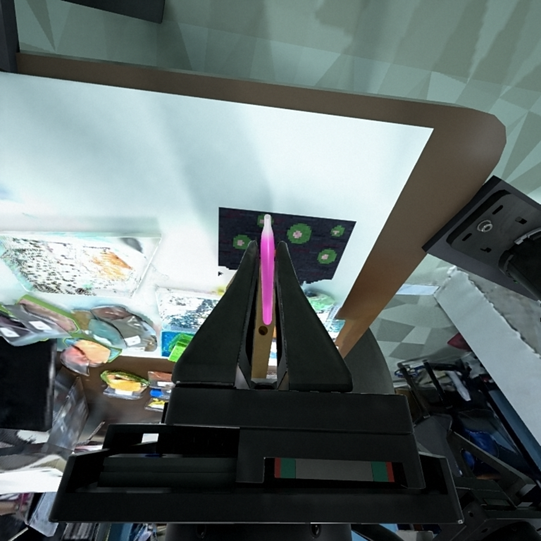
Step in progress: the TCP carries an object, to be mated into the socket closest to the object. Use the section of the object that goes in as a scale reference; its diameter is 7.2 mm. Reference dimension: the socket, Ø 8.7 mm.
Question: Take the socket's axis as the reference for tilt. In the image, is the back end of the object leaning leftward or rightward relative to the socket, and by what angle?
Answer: Leftward, 9.8°
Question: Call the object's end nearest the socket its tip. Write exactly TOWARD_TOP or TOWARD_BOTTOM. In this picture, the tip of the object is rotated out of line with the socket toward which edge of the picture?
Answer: TOWARD_BOTTOM
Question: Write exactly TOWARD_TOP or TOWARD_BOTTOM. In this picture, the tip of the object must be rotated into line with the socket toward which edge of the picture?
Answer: TOWARD_TOP
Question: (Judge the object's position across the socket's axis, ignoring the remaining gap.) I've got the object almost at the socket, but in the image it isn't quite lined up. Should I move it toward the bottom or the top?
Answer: bottom
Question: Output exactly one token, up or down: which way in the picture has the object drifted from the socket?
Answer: up
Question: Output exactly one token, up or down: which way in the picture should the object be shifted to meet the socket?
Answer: down
